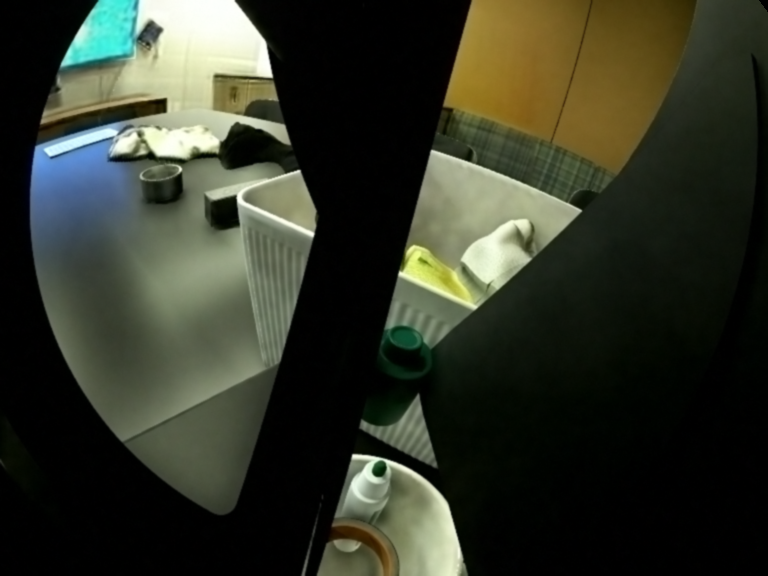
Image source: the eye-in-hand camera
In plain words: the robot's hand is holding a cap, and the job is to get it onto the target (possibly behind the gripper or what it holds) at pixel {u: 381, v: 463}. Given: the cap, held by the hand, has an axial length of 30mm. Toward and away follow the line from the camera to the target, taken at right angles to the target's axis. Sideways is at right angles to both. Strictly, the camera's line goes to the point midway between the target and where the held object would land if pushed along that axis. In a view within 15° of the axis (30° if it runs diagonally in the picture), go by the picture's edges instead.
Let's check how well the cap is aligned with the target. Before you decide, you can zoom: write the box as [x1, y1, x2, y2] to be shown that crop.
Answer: [290, 340, 470, 520]
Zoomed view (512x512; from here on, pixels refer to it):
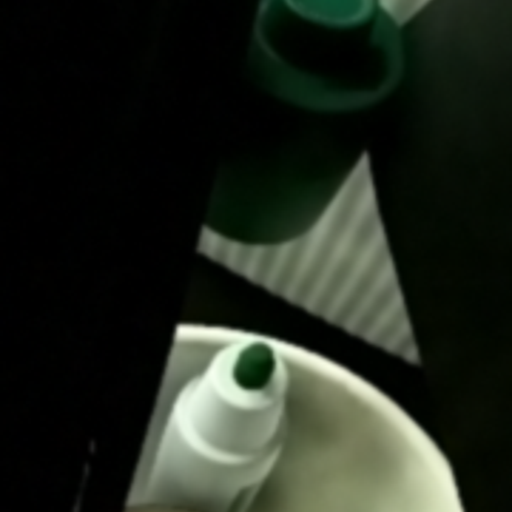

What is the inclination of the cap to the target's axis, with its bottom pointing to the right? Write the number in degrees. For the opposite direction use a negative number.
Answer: 0

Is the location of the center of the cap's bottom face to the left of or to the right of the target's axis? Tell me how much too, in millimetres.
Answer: 9.2 mm left

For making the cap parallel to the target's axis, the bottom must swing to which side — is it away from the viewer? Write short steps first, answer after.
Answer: If it were straight, the cap would be seen about 35° from end-on
It's seen about 38° from end-on
Its back end leans 38 - 35 = 3° away from the viewer, so its bottom points toward the viewer
Answer: yes

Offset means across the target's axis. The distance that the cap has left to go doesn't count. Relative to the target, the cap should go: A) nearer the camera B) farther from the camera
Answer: A

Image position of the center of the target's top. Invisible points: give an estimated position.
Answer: (261, 352)

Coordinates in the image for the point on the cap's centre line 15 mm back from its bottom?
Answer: (285, 96)

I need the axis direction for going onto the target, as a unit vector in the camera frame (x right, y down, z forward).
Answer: [-0.20, 0.79, 0.58]

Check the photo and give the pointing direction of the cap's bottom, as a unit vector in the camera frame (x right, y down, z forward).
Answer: [-0.23, 0.82, 0.53]

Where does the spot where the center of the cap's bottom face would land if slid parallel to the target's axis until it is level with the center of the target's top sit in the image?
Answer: (209, 300)

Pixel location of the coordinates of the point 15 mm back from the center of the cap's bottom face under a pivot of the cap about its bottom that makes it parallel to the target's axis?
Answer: (281, 102)
